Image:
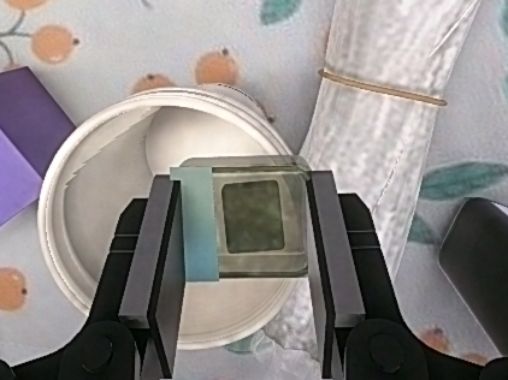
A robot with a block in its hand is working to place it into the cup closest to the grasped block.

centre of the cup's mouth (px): (170, 229)
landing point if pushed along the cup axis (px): (246, 200)
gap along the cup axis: 3 mm
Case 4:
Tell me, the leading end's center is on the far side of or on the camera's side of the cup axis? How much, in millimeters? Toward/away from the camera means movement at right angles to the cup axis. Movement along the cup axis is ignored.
camera's side, 15 mm
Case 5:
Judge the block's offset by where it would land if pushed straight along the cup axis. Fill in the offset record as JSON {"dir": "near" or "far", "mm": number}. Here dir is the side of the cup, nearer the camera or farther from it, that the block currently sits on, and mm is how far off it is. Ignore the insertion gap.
{"dir": "near", "mm": 15}
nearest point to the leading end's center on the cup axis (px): (168, 234)
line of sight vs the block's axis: 18 degrees
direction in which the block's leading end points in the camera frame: [0.07, -0.03, 1.00]
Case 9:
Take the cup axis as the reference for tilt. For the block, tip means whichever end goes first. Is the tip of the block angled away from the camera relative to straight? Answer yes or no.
yes
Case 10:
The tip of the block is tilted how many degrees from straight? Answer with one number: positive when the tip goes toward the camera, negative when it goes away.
-5°
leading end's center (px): (246, 204)
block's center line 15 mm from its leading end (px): (243, 225)
